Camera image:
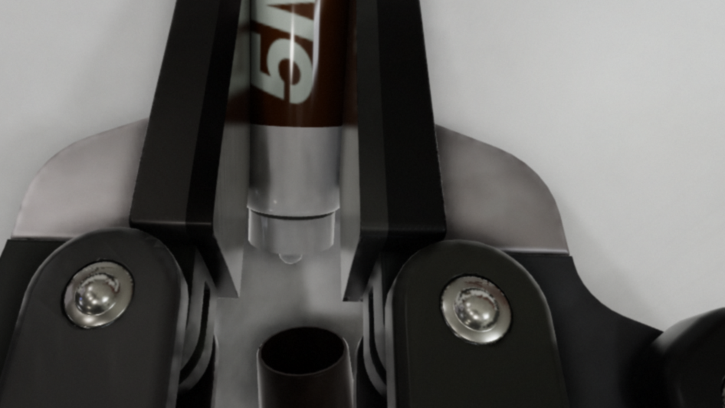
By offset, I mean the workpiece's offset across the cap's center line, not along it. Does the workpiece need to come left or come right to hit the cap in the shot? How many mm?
Right, 0.6 mm

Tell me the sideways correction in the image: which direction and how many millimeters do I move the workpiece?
Right, 0.6 mm

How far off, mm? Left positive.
0.6 mm

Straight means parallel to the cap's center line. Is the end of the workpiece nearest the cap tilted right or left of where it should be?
left

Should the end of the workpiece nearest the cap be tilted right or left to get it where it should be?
right

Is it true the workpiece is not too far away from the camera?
Yes

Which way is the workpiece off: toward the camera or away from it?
Toward the camera, 2.1 mm.

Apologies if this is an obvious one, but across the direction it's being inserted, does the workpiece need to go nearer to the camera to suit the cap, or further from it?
further
